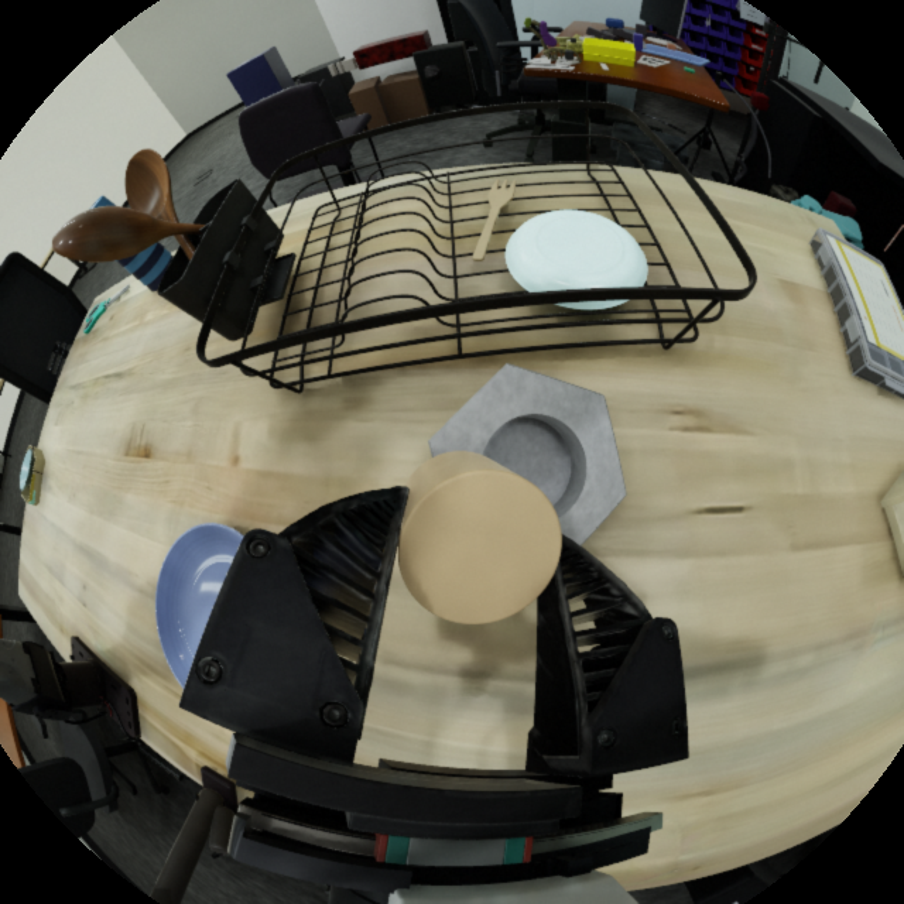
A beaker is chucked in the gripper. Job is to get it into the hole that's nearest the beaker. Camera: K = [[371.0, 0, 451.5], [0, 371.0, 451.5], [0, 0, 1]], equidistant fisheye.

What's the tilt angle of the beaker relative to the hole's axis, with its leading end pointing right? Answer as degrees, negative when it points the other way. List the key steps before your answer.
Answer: Leading end at (458, 510)
50 mm back along its center line: (480, 546)
If it were straight, that would be at (470, 534)
The difference has a component of 10.0 px right
At about 2.8 px/mm, that's 10.0 / 2.8 = 3.6 mm
Its tail end leans asin(3.6 / 50) = 4° that way, so its leading end points left
Answer: -4
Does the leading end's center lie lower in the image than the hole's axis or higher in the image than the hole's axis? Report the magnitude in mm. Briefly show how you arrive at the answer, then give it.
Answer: Leading end at (458, 510), hole at (535, 470)
Gap along the axis ≈ 19.1 mm
Pushed straight in, it lands at (456, 503)
Its miss has a component of 32.9 px down in the image
Scale that way ≈ 1.84 px/mm
Offset = 32.9 / 1.84 = 17.9 mm
Answer: Lower, 17.9 mm
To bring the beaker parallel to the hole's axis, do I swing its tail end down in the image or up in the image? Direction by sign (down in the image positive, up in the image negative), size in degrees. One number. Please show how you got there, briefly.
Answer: Leading end at (458, 510)
50 mm back along its center line: (480, 546)
If it were straight, that would be at (470, 534)
The difference has a component of 13.0 px down in the image
At about 2.71 px/mm, that's 13.0 / 2.71 = 4.8 mm
Its tail end leans asin(4.8 / 50) = 6° that way, so its leading end points up in the image
Answer: -6
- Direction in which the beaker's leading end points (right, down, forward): [-0.13, -0.11, 0.98]
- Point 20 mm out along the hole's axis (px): (547, 472)
